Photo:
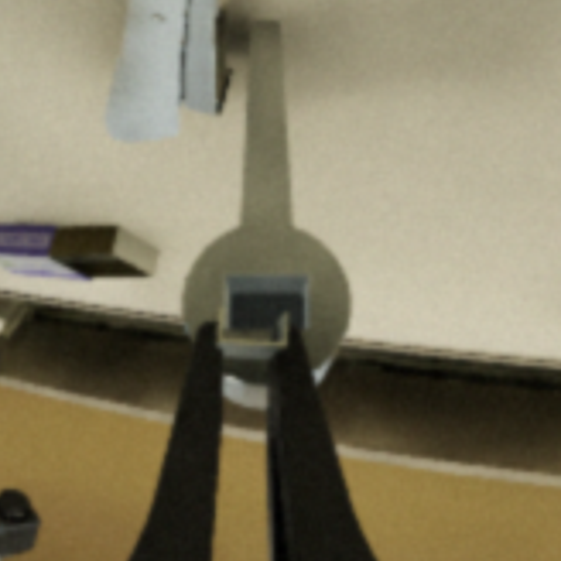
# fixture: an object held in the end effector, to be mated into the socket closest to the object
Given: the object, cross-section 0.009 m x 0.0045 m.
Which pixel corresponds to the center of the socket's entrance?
(266, 302)

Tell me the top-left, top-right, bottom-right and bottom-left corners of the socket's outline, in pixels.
(225, 275), (308, 275), (308, 329), (224, 329)

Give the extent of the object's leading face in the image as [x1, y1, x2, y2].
[215, 328, 273, 359]

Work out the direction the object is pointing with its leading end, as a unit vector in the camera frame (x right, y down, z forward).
[-0.04, 0.25, 0.97]

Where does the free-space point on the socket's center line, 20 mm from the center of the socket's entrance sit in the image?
(268, 269)

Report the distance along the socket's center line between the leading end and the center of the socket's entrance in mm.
Can't tell exactly from nearly end-on: probably 0 to 4 mm. A look from the side would help.

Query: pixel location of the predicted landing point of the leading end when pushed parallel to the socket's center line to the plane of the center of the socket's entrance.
(244, 344)

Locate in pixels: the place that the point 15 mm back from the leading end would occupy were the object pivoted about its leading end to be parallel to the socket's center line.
(243, 325)

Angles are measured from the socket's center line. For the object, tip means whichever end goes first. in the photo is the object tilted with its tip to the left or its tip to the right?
left

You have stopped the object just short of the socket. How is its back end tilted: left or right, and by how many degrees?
Right, 3°

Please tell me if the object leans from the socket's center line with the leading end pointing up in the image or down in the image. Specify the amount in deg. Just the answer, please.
5 deg up

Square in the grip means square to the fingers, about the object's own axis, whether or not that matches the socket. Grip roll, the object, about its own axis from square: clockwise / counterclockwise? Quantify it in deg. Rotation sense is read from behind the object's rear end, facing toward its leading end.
2 deg clockwise

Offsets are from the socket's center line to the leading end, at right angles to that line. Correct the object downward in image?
No
